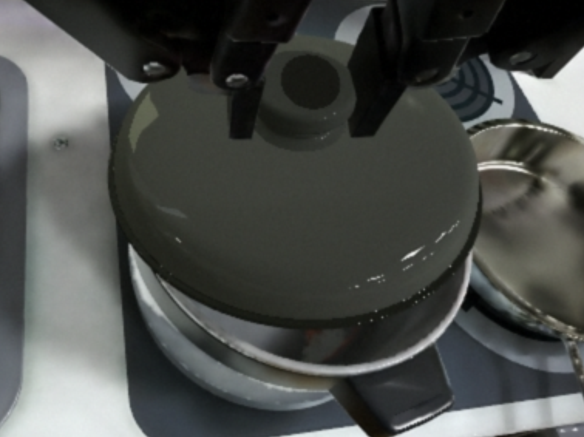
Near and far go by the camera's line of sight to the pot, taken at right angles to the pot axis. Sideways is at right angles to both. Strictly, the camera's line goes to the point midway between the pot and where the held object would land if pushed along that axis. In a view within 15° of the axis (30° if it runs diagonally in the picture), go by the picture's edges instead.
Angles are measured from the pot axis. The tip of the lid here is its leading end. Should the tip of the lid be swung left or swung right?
It should be swung left.
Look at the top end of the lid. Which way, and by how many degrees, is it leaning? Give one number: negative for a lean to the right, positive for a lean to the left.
+13°
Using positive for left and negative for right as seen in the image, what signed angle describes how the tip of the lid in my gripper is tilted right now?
-13°
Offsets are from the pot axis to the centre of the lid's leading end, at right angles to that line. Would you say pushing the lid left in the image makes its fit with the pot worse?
Yes
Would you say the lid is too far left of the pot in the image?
Yes
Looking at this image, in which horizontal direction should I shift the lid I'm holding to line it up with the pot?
To the right.
